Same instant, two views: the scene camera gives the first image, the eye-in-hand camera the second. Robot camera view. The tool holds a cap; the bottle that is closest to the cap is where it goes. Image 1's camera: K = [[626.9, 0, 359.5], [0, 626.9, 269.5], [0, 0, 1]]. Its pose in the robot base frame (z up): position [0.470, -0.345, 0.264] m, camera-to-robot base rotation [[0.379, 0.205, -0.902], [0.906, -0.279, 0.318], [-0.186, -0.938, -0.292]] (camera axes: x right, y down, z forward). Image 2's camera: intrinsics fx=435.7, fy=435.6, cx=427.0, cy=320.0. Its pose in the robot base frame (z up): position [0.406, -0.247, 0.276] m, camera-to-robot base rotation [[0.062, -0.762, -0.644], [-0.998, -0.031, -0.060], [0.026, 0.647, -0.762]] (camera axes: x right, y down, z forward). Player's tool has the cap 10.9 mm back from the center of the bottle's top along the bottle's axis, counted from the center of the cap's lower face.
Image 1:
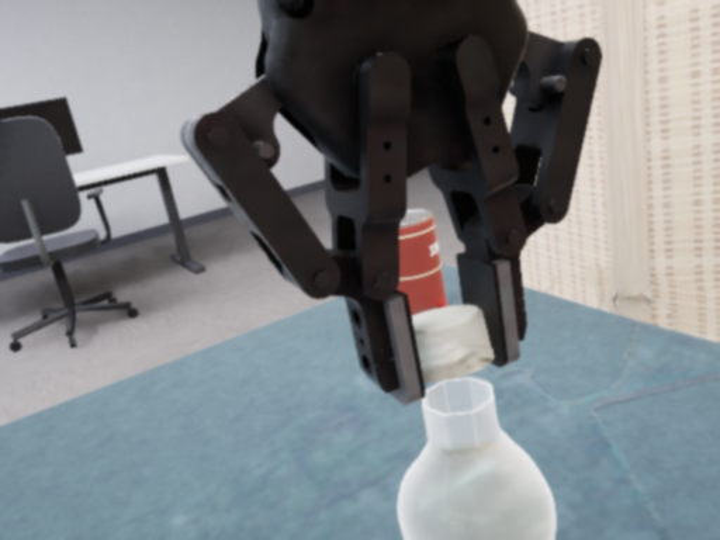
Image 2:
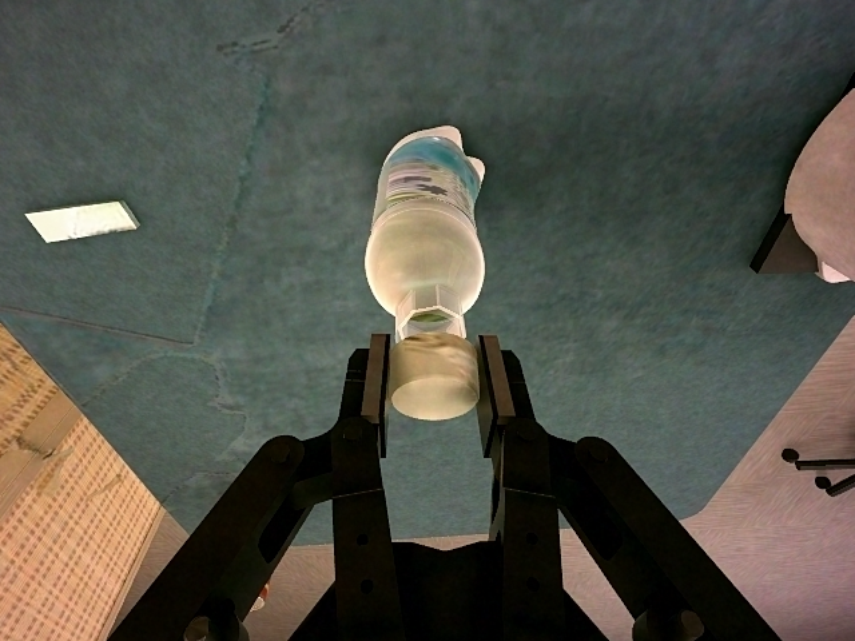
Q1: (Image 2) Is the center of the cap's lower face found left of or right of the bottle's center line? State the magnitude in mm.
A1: 0 mm

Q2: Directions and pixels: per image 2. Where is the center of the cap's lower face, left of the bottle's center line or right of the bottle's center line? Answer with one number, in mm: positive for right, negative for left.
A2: 0

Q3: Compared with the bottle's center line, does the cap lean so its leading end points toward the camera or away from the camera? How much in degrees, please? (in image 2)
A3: 10° toward

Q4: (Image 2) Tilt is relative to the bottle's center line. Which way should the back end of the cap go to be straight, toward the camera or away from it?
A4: Toward the camera, by 10°.

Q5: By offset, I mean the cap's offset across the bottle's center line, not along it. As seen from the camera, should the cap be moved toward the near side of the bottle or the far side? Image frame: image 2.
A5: near

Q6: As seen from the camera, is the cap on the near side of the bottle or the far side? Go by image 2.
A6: far
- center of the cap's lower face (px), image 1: (448, 364)
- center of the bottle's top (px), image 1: (457, 396)
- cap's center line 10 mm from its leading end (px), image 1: (441, 337)
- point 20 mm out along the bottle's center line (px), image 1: (449, 343)
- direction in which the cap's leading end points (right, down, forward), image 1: [0.25, 0.96, 0.12]
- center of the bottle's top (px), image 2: (432, 332)
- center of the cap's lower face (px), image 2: (433, 358)
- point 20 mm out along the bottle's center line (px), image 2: (434, 371)
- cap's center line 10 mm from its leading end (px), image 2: (434, 382)
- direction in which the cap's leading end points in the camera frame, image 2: [-0.01, -0.77, 0.63]
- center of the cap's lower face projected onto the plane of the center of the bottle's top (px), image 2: (432, 338)
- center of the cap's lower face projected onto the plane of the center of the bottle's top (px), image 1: (452, 392)

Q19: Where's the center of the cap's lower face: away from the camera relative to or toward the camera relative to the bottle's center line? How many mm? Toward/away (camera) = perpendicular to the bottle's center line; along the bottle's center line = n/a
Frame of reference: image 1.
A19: 3 mm away

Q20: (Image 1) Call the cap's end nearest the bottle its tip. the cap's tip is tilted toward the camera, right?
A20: yes
